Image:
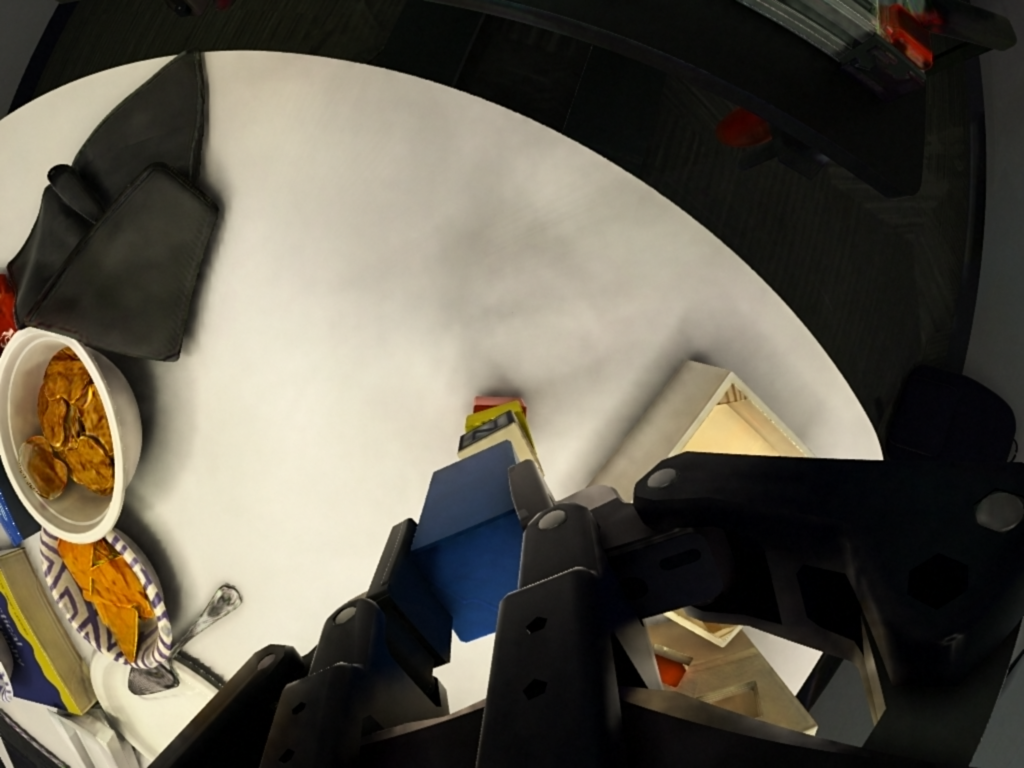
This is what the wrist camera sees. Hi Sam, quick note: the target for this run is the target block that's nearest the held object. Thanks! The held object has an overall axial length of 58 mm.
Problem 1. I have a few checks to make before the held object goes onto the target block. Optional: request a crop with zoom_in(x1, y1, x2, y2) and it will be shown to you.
zoom_in(390, 320, 680, 610)
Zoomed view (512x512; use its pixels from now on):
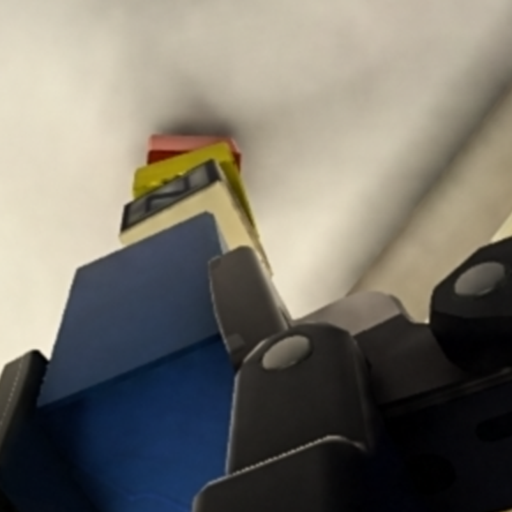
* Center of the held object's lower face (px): (172, 304)
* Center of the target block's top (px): (196, 257)
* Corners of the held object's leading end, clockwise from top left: (70, 269), (210, 207), (271, 335), (136, 393)
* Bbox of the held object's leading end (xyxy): [70, 207, 271, 393]
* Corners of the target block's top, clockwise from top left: (115, 234), (221, 178), (276, 279), (173, 332)
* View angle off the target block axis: 18 deg
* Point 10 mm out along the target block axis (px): (198, 270)
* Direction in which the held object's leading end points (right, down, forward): [-0.06, -0.14, 0.99]
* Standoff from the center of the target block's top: 47.3 mm
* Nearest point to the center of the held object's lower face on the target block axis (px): (206, 331)
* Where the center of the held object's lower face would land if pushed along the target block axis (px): (169, 235)
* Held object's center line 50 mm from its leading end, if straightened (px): (177, 432)

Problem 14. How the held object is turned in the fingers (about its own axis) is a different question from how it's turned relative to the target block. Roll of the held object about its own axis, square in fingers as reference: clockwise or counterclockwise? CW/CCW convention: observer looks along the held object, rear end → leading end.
Clockwise

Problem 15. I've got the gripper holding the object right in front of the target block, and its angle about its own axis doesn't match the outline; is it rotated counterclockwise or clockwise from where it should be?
It's rotated 4° clockwise from where it should be.

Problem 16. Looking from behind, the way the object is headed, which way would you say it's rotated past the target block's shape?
Clockwise.

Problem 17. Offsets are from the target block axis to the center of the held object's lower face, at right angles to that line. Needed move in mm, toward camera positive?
-6.5 mm

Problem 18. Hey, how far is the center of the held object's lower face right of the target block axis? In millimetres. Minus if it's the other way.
-6.2

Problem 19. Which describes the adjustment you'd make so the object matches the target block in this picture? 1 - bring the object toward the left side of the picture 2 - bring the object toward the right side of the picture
2
